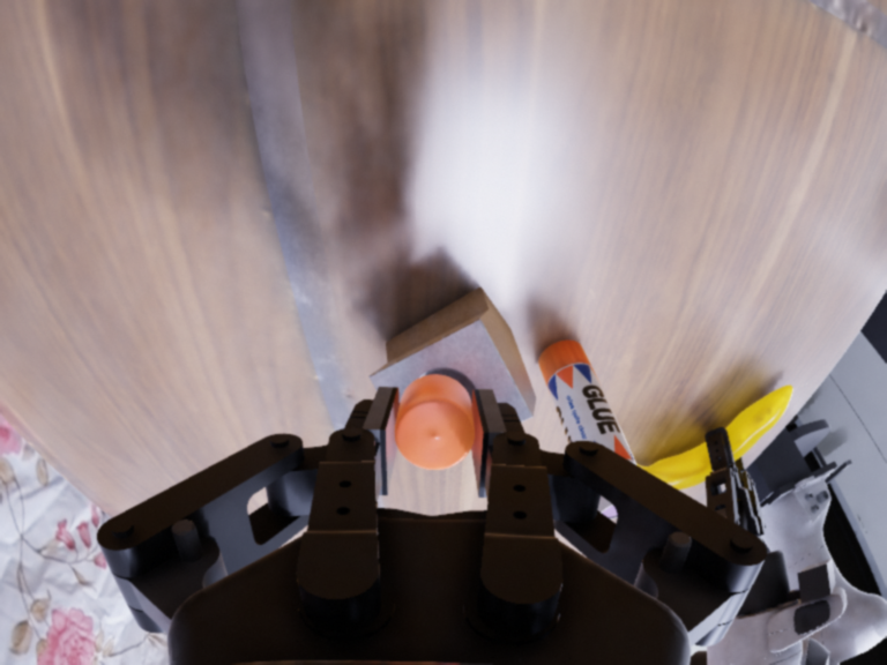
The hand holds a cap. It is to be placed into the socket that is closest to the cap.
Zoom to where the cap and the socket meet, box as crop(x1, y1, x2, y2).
crop(350, 340, 480, 470)
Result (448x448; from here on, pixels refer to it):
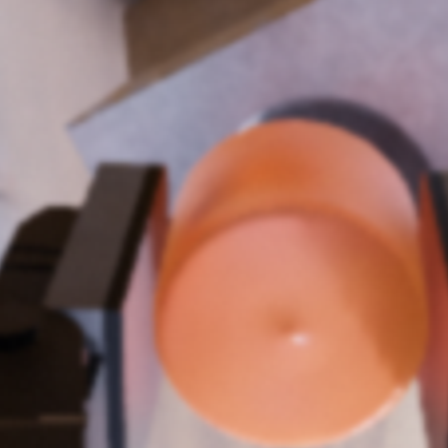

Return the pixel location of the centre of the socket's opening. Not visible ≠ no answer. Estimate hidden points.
[327, 210]

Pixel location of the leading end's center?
[294, 237]

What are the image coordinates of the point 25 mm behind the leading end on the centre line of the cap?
[289, 334]

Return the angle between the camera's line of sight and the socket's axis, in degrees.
25°

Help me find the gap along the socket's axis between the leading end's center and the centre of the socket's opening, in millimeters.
14.5 mm

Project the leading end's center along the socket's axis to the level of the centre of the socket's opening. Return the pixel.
[327, 194]

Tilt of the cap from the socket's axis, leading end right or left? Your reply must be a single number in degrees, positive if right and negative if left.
-15

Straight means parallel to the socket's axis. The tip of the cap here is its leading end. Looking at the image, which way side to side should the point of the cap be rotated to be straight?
Right

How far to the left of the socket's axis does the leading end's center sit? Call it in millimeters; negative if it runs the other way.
0.0

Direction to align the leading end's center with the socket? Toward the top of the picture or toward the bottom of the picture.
Down

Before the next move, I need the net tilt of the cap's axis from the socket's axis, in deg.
15°
